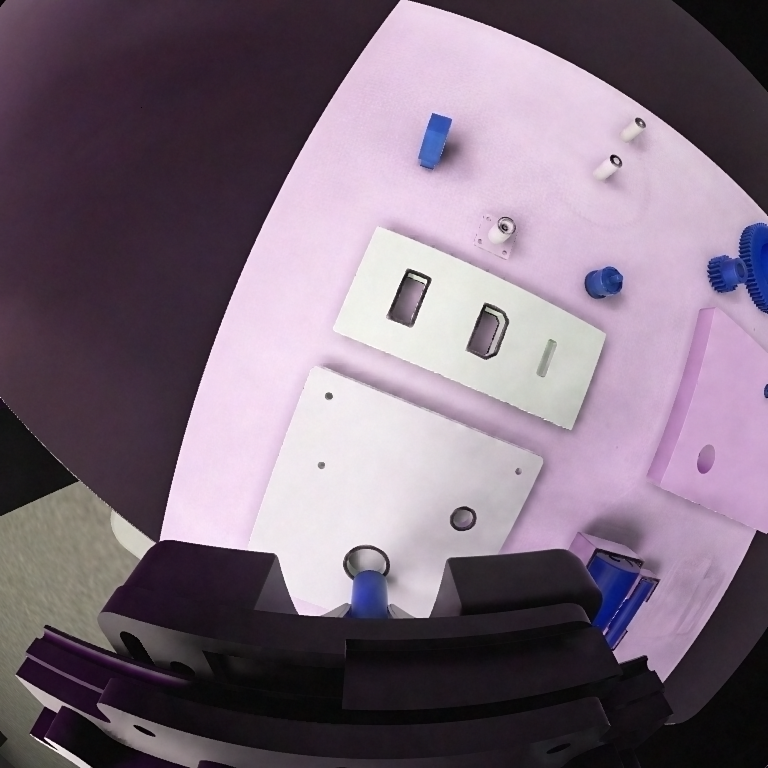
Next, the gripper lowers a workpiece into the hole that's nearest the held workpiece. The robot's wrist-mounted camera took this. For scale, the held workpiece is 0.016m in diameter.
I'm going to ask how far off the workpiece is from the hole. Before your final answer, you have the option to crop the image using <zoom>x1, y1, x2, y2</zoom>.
<zoom>310, 530, 420, 640</zoom>
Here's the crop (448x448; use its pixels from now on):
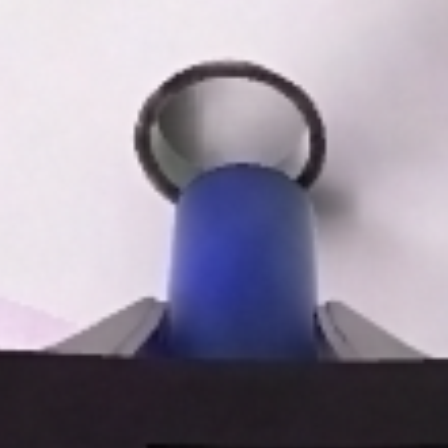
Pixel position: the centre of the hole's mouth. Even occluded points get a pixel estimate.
[230, 144]
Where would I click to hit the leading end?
[244, 218]
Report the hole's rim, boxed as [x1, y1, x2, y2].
[150, 77, 309, 208]
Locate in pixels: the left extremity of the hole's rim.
[150, 140]
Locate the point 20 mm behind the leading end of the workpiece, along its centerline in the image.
[241, 320]
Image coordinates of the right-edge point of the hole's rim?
[310, 147]
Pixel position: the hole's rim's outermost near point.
[232, 76]
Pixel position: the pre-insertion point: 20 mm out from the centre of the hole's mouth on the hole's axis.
[225, 240]
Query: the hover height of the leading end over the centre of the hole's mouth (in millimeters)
3.7 mm
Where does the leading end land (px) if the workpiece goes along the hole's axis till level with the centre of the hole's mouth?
[245, 201]
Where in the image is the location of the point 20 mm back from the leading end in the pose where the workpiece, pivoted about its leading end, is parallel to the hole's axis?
[241, 320]
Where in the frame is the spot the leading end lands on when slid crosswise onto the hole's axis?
[229, 161]
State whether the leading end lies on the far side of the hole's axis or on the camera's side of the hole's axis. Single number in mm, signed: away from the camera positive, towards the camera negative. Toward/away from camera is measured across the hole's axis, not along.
+7.8
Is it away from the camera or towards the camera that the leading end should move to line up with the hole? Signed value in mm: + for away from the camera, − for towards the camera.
-7.8
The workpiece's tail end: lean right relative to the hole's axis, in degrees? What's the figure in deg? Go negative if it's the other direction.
0
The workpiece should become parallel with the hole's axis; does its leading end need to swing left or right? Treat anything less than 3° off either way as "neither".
neither
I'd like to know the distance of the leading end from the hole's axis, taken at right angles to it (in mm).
8.1 mm
